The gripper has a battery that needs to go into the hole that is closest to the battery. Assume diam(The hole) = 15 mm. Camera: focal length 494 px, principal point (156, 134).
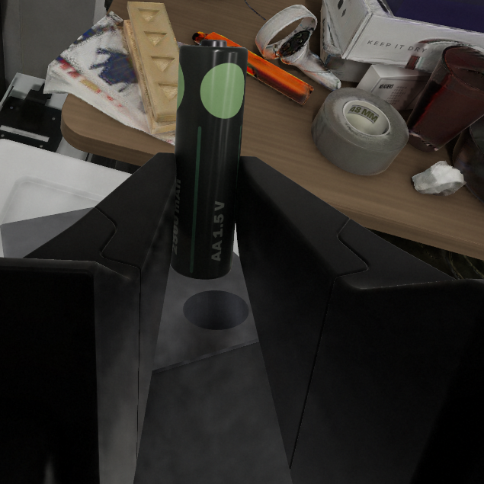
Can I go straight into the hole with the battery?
Not yet. Swing the battery's rear end 5° left and 4° to the near side, pivoting on its leading end. Shift the battery 3.2 mm right and 1.8 mm to the near side. Then slide it straight in.
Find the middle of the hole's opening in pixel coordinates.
(215, 308)
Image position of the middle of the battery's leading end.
(200, 266)
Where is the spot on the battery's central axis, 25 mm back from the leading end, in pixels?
(206, 160)
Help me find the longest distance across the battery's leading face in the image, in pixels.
63 px
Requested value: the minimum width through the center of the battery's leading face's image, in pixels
28 px
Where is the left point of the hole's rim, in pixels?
(182, 308)
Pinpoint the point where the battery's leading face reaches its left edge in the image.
(169, 264)
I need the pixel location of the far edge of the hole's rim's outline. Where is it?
(214, 290)
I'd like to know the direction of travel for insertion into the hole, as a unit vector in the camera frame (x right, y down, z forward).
[0.05, 0.96, 0.26]
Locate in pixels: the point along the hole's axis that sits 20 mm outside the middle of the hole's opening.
(213, 228)
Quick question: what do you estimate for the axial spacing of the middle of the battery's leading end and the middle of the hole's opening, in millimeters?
9.8 mm
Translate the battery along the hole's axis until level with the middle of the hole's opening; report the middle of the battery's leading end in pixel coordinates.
(201, 304)
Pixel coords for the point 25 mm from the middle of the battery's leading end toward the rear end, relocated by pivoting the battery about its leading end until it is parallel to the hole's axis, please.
(196, 162)
